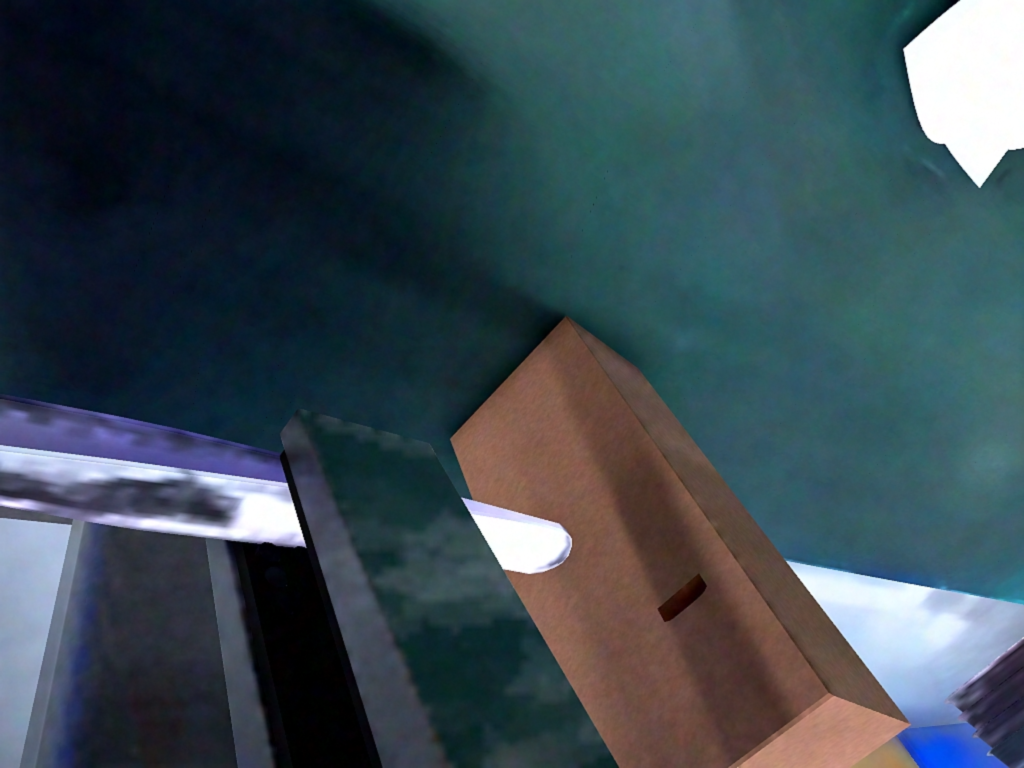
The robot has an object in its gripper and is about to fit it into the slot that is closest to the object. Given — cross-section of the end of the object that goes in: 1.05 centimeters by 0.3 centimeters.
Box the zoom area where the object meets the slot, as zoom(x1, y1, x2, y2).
zoom(430, 430, 740, 740)
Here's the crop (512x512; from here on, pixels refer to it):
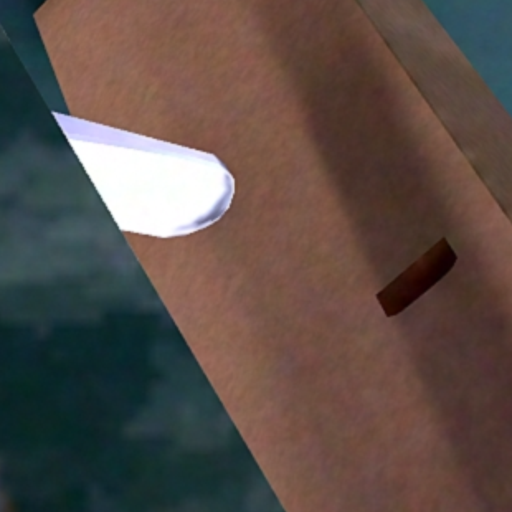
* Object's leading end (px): [219, 203]
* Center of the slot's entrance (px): [417, 279]
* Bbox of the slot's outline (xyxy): [377, 236, 455, 317]
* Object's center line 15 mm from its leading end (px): [116, 184]
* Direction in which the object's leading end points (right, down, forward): [0.72, 0.27, 0.64]
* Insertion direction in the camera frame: [0.68, 0.41, 0.60]
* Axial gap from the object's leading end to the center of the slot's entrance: 29.8 mm
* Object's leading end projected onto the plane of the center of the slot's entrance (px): [376, 270]
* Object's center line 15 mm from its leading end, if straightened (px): [122, 162]
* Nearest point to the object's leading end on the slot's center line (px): [260, 211]
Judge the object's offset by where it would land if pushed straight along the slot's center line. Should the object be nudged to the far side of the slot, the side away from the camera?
No
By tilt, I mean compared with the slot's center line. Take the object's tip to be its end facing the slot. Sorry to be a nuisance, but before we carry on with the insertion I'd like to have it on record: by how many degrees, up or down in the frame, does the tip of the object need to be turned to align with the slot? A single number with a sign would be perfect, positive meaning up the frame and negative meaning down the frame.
-8°
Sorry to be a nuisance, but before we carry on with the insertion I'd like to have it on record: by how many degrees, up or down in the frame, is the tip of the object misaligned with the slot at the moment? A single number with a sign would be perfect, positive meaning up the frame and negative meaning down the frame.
+8°
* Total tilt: 9°
